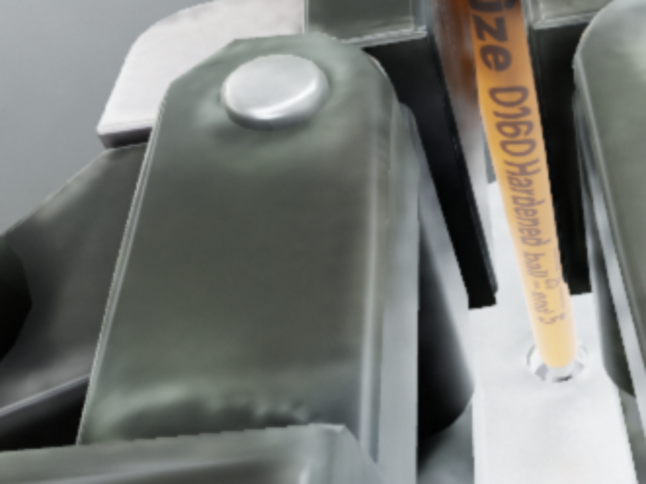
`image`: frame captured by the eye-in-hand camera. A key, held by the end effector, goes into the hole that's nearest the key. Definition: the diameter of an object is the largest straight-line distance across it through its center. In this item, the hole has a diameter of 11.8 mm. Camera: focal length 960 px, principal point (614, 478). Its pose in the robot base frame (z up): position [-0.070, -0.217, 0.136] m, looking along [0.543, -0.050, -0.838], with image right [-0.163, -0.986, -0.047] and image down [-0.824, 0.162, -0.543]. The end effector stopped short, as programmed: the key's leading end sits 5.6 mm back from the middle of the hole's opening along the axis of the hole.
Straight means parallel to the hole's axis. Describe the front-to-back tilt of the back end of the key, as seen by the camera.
Leaning toward the camera

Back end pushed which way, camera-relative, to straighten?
Away from the camera.

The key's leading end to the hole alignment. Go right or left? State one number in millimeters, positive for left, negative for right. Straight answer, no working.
0.4

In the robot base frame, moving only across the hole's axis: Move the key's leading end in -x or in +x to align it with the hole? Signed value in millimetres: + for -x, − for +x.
-7.4

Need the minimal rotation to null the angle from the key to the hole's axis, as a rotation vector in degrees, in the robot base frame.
[1, 21, 0]

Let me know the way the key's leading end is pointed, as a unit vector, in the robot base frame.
[0.36, -0.02, -0.93]

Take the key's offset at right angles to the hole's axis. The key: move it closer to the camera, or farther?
Farther

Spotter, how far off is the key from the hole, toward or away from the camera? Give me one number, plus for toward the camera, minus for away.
+7.4 mm

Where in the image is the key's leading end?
(561, 367)

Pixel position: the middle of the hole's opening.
(557, 358)

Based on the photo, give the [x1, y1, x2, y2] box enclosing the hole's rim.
[529, 336, 585, 380]

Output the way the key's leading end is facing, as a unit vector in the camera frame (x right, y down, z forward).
[0.00, 0.21, 0.98]

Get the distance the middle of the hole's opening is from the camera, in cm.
20.4 cm

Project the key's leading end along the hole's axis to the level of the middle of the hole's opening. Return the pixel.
(563, 385)

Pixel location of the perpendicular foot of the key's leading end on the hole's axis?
(554, 340)

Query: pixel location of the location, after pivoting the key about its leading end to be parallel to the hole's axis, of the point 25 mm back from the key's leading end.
(547, 278)

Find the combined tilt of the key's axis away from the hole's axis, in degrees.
21.2°
